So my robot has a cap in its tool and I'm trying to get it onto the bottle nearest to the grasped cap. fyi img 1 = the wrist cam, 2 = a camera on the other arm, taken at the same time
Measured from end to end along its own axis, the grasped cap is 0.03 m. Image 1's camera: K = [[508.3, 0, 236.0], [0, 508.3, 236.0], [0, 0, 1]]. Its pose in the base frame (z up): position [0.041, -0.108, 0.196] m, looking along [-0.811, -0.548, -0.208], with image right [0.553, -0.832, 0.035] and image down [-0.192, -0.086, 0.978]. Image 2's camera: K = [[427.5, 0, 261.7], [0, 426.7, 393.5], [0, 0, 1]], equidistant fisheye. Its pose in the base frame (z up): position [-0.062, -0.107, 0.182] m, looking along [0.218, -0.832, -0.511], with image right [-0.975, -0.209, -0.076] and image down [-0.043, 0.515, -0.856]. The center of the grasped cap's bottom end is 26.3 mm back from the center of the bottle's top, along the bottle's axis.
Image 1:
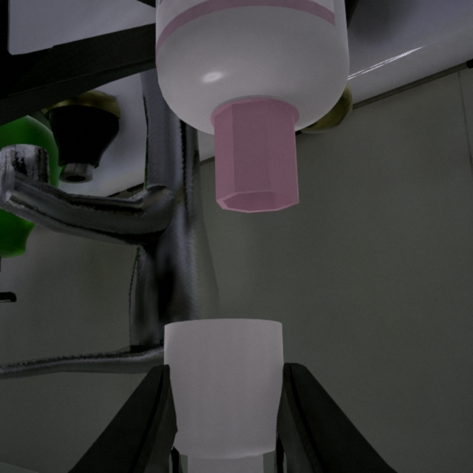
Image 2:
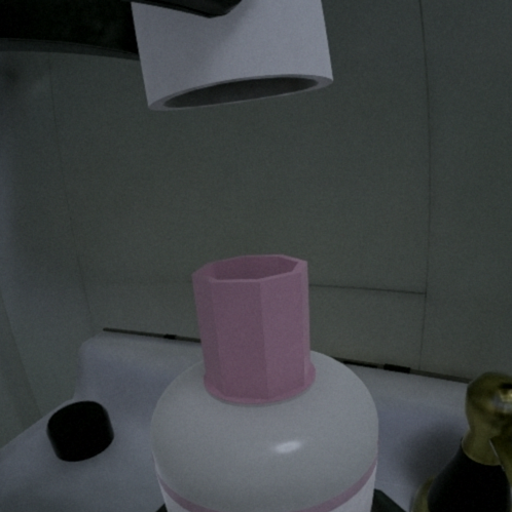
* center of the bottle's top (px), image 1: (258, 201)
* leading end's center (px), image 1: (223, 325)
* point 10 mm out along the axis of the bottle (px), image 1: (260, 247)
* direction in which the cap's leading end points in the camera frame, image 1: [-0.02, -0.96, 0.28]
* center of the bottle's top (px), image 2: (249, 266)
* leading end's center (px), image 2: (240, 92)
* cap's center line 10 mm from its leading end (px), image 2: (229, 24)
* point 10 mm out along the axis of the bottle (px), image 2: (243, 205)
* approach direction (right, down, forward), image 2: [0.08, 0.86, 0.51]
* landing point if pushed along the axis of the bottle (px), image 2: (256, 280)
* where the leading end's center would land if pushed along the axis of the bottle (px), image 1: (219, 200)

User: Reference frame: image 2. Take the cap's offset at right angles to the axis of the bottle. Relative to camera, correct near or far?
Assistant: Far

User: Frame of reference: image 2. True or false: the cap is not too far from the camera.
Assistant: True

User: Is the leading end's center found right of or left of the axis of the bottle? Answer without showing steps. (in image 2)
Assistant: right

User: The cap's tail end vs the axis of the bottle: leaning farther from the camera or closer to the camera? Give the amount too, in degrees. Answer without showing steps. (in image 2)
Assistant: 2° closer

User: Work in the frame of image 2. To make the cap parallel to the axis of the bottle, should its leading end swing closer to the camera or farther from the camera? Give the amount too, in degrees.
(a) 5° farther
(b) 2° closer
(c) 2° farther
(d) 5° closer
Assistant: b

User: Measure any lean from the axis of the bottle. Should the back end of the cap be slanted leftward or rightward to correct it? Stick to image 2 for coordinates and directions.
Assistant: It should be slanted rightward.

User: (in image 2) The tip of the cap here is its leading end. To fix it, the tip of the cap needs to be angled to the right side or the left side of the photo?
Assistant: It needs to be angled to the left side.
